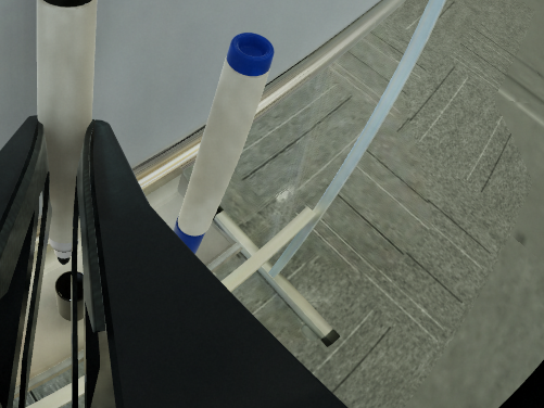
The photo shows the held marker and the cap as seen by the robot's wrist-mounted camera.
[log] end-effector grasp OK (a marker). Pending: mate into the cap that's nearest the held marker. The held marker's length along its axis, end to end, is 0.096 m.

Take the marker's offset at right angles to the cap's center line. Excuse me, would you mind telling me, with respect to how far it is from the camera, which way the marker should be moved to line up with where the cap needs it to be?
Nearer the camera
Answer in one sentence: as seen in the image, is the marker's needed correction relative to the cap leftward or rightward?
Its needed correction is rightward.
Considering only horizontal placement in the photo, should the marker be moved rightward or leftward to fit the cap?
It should be moved rightward.
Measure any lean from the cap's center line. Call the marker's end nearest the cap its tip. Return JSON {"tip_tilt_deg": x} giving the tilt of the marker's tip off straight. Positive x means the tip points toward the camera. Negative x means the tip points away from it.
{"tip_tilt_deg": 6}
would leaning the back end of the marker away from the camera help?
no
